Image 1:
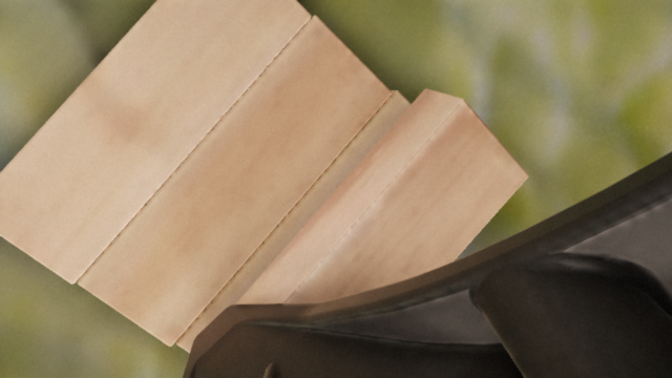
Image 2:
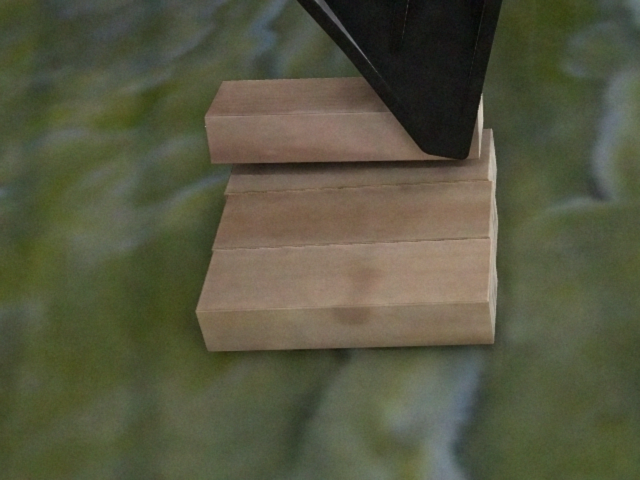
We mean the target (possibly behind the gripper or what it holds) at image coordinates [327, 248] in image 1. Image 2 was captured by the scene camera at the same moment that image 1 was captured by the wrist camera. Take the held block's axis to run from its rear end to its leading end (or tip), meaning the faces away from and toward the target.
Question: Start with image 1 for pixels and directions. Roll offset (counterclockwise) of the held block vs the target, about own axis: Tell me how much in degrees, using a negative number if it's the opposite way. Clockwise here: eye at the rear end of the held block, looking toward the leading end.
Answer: 1
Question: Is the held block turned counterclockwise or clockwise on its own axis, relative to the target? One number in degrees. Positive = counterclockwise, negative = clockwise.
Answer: 1
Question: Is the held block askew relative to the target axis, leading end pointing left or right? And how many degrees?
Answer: Left, 5°
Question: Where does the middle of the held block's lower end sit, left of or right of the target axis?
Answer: Right
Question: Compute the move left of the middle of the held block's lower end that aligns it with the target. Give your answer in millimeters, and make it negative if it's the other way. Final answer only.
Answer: 3.0
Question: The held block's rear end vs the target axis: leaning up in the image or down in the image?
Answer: Down
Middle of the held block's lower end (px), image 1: (345, 251)
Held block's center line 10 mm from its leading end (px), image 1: (362, 271)
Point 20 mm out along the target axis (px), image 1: (351, 276)
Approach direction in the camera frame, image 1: [-0.25, -0.16, 0.95]
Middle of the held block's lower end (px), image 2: (348, 142)
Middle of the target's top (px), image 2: (358, 160)
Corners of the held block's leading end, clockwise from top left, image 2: (228, 126), (483, 120), (479, 159), (210, 164)
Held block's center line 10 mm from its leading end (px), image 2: (345, 110)
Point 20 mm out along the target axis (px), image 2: (347, 102)
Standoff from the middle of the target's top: 5.1 mm
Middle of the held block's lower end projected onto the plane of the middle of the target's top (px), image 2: (351, 156)
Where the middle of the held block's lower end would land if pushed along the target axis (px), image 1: (339, 245)
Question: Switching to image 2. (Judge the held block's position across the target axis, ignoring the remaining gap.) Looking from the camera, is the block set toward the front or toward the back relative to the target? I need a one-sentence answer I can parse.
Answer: It is set toward the back.
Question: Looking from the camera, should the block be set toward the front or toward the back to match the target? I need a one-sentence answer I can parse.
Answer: It should be set toward the front.
